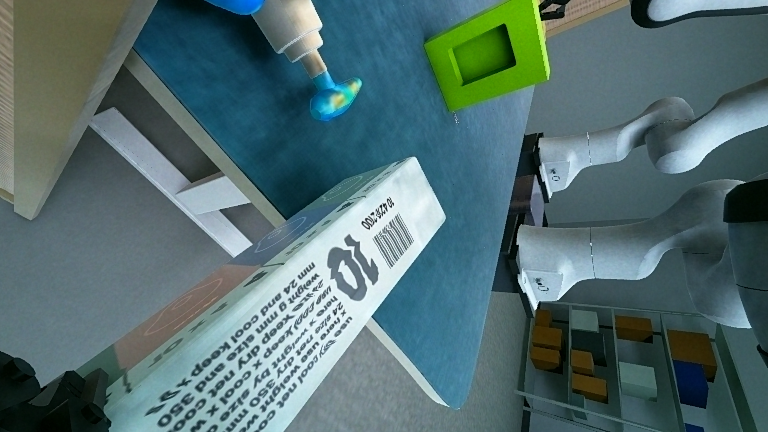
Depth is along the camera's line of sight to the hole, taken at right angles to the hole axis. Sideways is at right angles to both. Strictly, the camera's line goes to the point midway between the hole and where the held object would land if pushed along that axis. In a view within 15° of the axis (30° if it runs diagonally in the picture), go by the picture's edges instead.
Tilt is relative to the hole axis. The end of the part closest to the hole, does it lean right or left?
It leans right.

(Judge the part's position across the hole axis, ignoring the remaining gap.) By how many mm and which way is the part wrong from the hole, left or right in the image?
2.5 mm left

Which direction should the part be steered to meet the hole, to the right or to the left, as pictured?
It should be steered to the right.

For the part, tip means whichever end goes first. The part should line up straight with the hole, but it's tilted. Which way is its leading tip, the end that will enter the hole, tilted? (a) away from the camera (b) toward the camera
a

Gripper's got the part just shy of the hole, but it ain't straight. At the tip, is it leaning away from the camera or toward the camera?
Away

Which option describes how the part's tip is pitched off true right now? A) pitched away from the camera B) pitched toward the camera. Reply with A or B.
A

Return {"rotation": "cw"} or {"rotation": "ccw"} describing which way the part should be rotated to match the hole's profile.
{"rotation": "cw"}

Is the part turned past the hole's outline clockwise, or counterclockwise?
counterclockwise

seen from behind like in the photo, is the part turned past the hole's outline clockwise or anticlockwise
anticlockwise

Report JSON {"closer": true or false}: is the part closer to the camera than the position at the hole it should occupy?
{"closer": false}

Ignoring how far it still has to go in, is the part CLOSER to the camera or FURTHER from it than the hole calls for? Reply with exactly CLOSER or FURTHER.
FURTHER

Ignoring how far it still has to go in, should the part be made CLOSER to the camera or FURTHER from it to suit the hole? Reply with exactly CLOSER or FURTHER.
CLOSER
